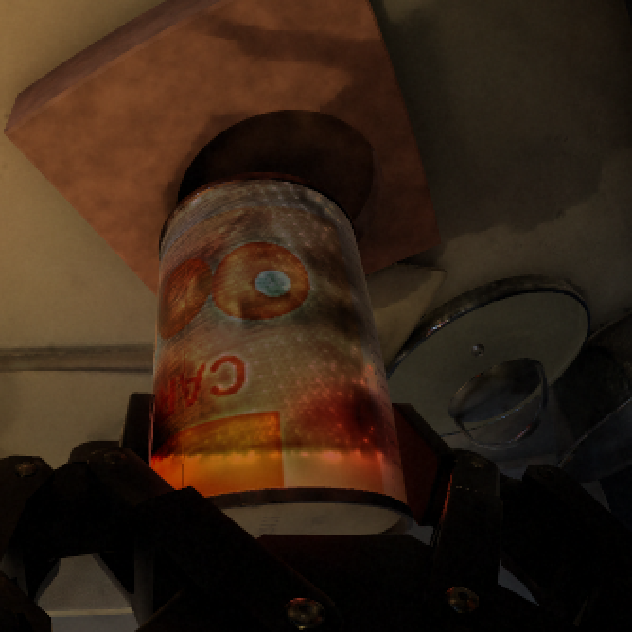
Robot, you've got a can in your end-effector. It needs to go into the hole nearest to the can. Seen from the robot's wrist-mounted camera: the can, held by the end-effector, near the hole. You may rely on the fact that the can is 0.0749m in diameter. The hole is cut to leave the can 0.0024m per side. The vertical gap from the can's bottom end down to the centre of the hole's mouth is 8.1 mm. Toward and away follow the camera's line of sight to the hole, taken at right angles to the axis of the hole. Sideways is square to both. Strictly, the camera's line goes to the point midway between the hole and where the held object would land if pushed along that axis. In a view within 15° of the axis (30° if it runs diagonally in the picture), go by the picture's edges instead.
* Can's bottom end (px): x=258, y=249
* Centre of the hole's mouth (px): x=283, y=204
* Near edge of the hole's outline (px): x=254, y=115
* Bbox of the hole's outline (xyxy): [176, 109, 383, 280]
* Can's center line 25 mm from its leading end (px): x=262, y=300
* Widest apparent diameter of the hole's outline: 211 px
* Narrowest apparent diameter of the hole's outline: 165 px
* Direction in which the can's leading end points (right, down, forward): [0.01, -0.85, 0.52]
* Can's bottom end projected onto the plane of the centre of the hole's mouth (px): x=254, y=236
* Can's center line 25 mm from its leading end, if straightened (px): x=271, y=296
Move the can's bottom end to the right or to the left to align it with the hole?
Right
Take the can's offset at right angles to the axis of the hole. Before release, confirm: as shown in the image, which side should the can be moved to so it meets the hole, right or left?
Right
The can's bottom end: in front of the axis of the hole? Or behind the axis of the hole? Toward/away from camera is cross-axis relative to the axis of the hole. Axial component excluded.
Behind
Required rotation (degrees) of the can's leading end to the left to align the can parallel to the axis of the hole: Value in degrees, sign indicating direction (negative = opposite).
+8
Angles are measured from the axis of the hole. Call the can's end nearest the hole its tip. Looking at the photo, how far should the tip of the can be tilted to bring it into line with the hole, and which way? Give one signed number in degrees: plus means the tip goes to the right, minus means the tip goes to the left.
-8°
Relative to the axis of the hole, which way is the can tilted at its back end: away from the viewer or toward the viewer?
Away
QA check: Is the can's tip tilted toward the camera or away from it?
The tip is tilted 2° toward the camera.
